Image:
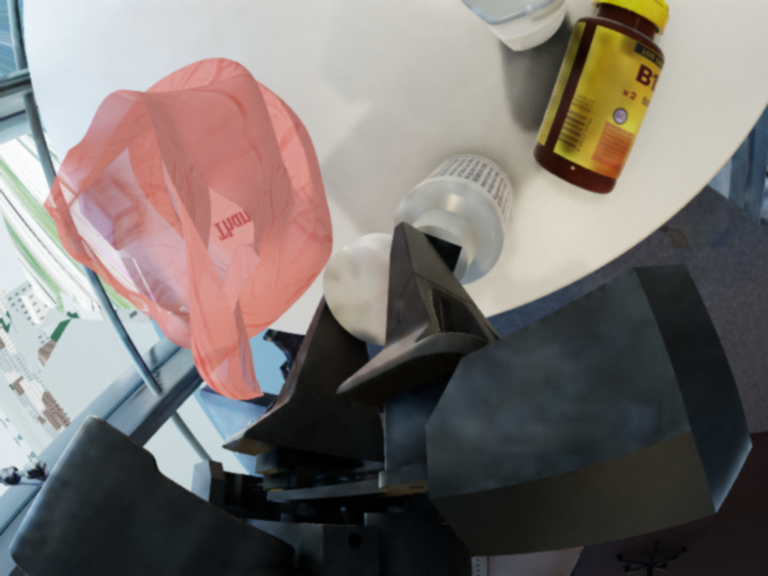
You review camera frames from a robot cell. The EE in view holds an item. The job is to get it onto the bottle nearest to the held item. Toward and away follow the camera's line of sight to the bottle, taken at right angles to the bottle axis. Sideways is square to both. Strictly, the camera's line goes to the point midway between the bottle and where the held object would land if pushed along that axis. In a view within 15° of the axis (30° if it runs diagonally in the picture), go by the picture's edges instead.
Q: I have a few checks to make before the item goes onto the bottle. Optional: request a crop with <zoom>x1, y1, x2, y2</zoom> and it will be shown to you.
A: <zoom>320, 140, 520, 340</zoom>
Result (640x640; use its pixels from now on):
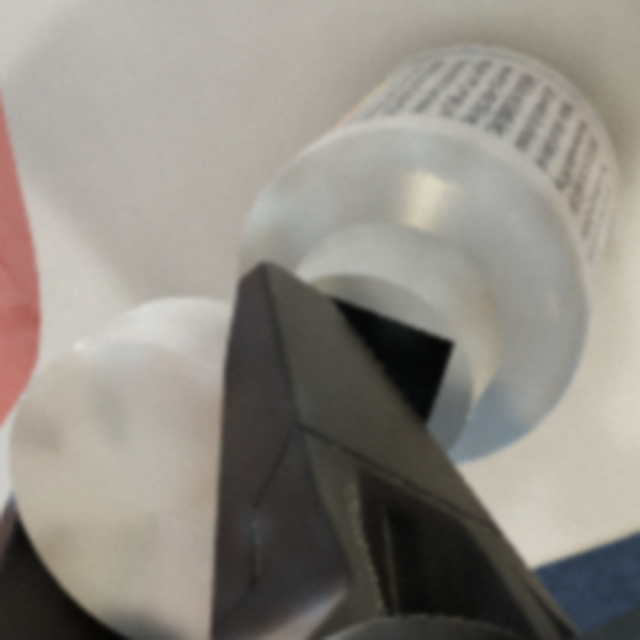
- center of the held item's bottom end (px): (212, 455)
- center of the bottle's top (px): (360, 380)
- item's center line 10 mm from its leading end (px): (172, 491)
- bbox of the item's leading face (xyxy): [72, 297, 367, 597]
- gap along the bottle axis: 27.4 mm
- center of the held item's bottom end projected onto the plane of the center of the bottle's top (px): (284, 357)

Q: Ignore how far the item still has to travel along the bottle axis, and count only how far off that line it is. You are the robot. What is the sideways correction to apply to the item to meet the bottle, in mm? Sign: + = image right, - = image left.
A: +10.3 mm

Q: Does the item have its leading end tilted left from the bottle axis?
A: no

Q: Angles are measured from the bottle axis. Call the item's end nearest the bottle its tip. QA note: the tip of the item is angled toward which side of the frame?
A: Right
